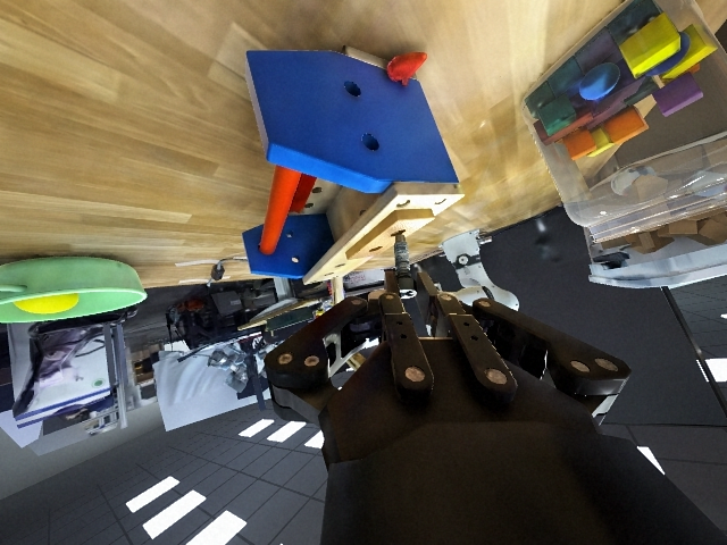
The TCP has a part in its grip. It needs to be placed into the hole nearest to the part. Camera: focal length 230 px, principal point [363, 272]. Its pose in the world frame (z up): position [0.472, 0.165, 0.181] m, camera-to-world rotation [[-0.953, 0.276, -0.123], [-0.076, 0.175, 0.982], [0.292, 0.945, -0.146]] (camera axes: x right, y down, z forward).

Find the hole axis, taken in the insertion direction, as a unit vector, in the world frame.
[0.00, 0.00, -1.00]

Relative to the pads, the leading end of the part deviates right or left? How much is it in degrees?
left, 1°

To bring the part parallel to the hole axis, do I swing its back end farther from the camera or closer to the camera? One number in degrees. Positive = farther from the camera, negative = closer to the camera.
20
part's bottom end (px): [399, 236]
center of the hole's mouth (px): [398, 233]
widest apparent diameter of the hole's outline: 17 px
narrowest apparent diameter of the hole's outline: 4 px
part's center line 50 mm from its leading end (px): [404, 293]
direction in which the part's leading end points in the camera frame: [-0.01, -0.91, 0.42]
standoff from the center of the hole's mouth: 3.1 mm
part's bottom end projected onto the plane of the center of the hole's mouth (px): [398, 233]
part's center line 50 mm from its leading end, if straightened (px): [419, 294]
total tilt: 23°
